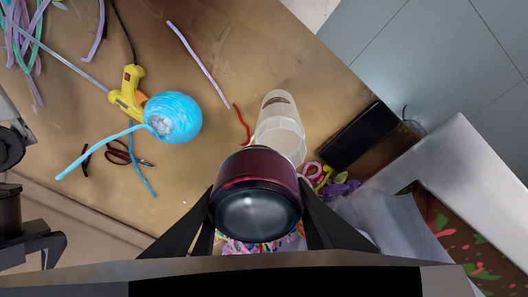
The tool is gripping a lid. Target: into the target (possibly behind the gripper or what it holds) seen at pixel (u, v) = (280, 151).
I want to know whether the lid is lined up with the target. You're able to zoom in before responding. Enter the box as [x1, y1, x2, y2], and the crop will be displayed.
[200, 90, 340, 230]
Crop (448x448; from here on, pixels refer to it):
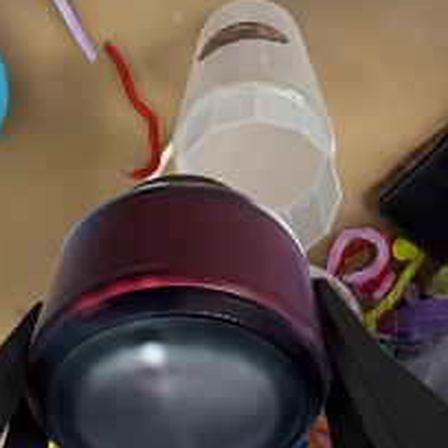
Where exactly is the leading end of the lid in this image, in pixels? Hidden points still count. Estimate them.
(184, 234)
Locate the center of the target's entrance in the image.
(255, 197)
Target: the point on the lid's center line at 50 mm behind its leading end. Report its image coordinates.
(179, 357)
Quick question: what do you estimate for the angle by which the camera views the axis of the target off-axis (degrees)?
29°
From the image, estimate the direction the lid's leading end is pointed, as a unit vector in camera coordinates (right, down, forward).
[-0.01, -0.52, 0.86]
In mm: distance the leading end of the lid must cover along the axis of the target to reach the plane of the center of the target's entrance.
32.5 mm
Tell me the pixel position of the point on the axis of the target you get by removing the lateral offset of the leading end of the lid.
(257, 247)
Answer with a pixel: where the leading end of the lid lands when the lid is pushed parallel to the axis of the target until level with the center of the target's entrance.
(192, 186)
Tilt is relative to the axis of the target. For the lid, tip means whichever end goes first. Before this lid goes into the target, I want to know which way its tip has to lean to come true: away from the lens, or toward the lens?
Away from the lens
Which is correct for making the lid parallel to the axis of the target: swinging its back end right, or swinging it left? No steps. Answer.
Left
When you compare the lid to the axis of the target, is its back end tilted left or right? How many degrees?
Right, 4°
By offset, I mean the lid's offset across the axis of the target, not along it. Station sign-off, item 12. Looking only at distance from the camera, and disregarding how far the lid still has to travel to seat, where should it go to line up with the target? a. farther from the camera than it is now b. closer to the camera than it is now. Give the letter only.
a
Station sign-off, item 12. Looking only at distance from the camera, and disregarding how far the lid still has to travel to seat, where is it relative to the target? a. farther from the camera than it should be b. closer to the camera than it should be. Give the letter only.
b
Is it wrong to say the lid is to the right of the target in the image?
Yes
